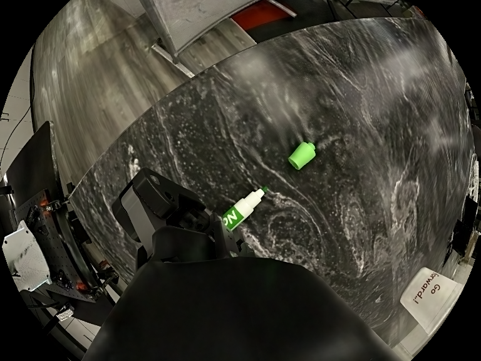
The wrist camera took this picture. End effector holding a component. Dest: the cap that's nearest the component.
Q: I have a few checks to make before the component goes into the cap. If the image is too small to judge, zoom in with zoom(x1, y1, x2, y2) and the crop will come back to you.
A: zoom(210, 130, 310, 230)
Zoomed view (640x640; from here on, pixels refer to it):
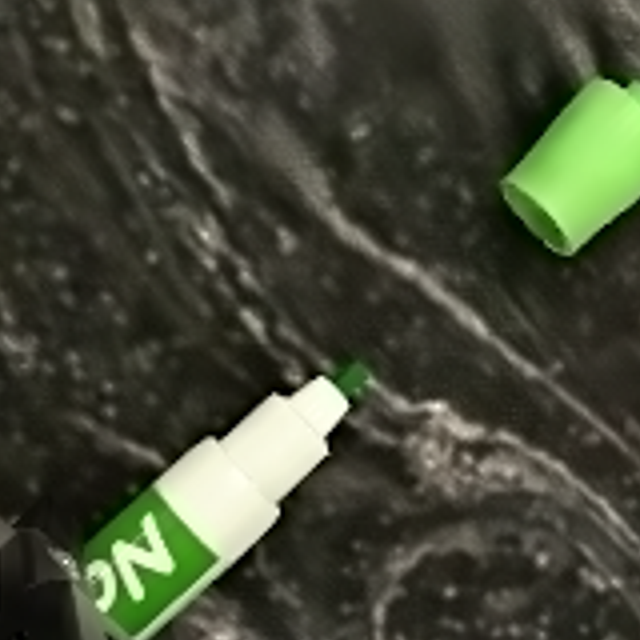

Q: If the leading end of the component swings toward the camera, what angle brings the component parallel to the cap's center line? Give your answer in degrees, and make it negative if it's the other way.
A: 5

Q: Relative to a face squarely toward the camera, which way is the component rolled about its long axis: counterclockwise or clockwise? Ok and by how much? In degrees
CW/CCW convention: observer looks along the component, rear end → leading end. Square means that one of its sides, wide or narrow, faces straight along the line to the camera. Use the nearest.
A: Hard to tell from this view: probably between 27° clockwise and 12° counterclockwise. I'd look again from closer, or from another side.
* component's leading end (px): [361, 368]
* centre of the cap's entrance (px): [535, 219]
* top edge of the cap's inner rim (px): [506, 189]
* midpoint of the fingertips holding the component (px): [75, 613]
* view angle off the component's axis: 83°
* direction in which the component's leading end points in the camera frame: [0.73, -0.68, 0.04]
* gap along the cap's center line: 35.5 mm
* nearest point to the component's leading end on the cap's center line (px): [369, 378]
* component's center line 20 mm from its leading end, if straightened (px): [262, 460]
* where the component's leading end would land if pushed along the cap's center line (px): [529, 207]
